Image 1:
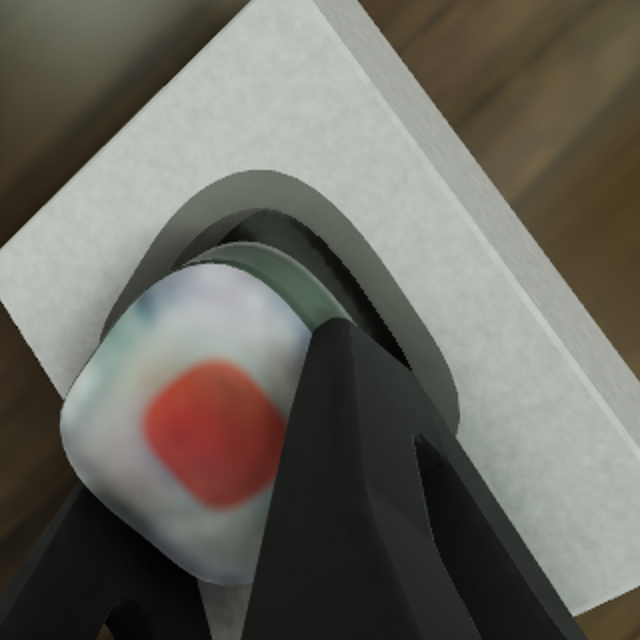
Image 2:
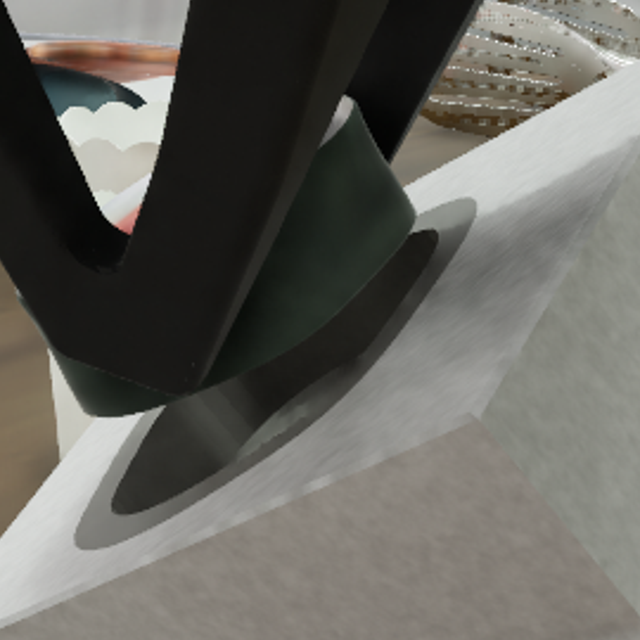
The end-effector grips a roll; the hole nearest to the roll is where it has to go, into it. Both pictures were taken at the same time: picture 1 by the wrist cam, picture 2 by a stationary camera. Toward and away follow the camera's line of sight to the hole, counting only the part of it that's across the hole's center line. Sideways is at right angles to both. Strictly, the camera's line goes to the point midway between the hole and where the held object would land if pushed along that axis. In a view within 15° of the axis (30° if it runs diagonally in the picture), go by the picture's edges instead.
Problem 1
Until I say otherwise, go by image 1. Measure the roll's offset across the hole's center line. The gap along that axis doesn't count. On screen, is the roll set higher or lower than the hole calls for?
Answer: lower
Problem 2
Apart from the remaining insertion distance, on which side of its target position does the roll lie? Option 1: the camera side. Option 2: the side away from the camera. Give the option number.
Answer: 1
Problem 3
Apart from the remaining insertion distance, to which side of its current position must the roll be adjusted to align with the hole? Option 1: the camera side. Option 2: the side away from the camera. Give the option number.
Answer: 2
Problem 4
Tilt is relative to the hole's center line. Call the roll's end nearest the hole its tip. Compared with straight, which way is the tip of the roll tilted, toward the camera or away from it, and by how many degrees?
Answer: Away from the camera, 6°
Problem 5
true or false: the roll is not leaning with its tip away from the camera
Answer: false
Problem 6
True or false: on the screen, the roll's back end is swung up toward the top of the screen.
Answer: False
